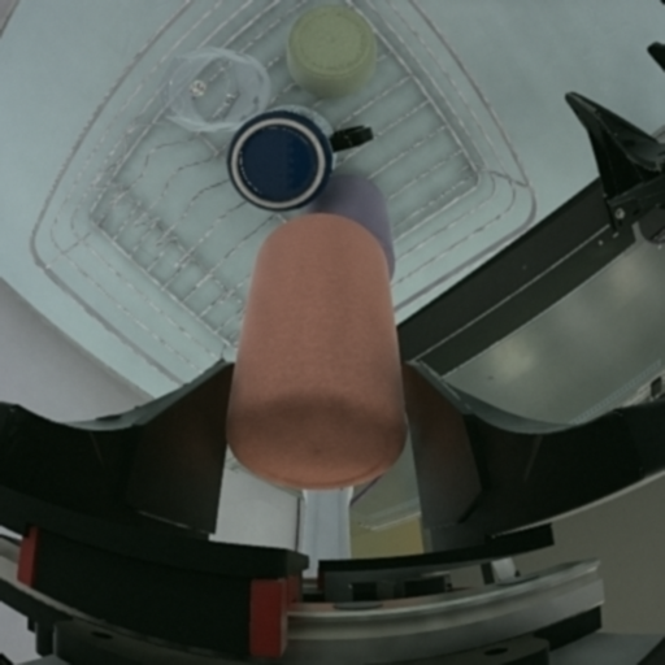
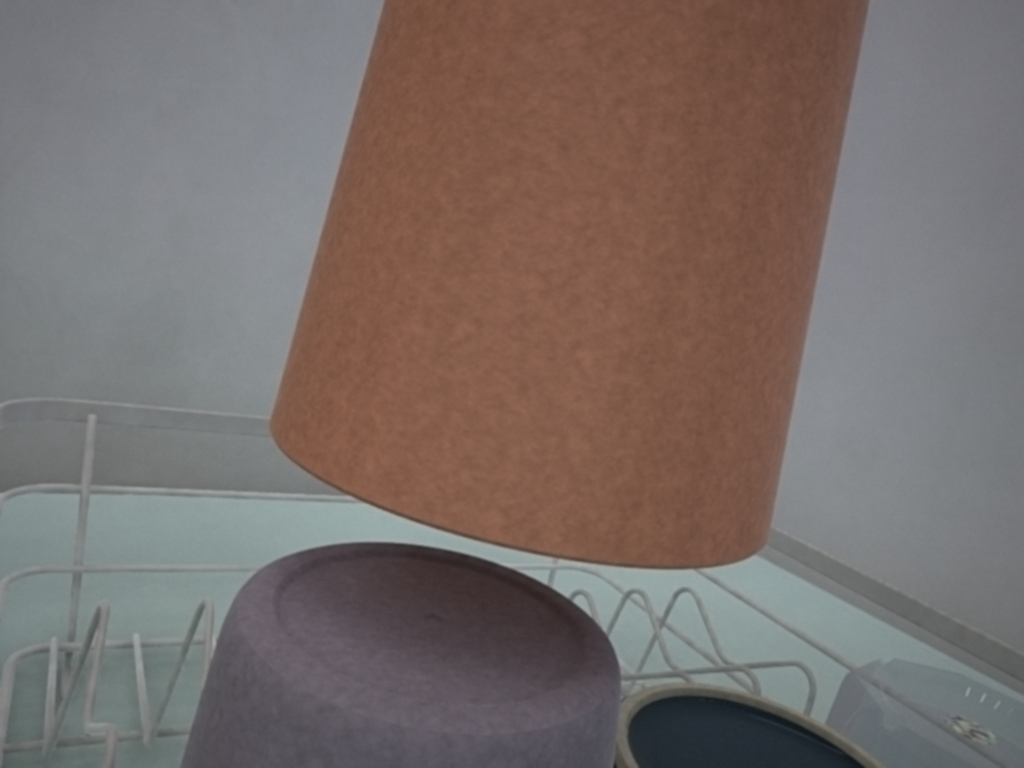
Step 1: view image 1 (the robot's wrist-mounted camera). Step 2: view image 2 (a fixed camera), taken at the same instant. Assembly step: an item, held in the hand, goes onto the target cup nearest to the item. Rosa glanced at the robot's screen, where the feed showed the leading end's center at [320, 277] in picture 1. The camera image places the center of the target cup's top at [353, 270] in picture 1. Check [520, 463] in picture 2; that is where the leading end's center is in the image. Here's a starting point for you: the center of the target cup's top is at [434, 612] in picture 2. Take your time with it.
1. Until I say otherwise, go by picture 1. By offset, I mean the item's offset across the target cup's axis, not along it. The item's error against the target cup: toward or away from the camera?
Toward

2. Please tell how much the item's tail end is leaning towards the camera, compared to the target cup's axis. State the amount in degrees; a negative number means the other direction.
0
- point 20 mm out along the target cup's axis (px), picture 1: [354, 283]
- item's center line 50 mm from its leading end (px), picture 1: [319, 322]
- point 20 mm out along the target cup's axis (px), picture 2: [460, 491]
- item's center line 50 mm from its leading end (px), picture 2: [584, 183]
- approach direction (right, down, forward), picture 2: [-0.21, 0.97, 0.14]
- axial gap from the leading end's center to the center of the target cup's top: 21.0 mm
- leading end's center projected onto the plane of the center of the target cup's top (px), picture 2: [495, 573]
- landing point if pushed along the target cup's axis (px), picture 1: [321, 263]
